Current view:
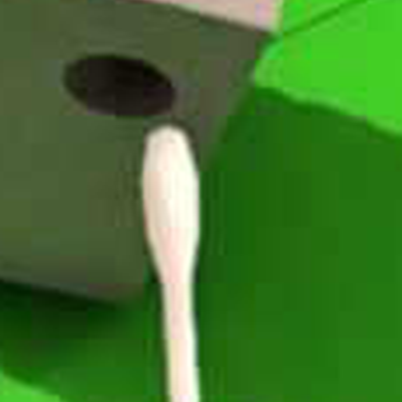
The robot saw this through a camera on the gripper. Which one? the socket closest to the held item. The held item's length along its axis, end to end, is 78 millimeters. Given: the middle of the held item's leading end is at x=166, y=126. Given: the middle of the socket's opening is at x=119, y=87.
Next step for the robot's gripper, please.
Tilt the held item's tail end 11° to the left, pivoting on its leading end. Move the held item 0.47 cm to the left and 0.26 cm toward the viewer. Then guide it straight in.
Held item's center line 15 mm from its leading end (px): x=176, y=277
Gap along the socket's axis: 0.15 cm
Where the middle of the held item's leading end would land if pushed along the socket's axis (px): x=168, y=111
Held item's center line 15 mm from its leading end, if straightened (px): x=142, y=275
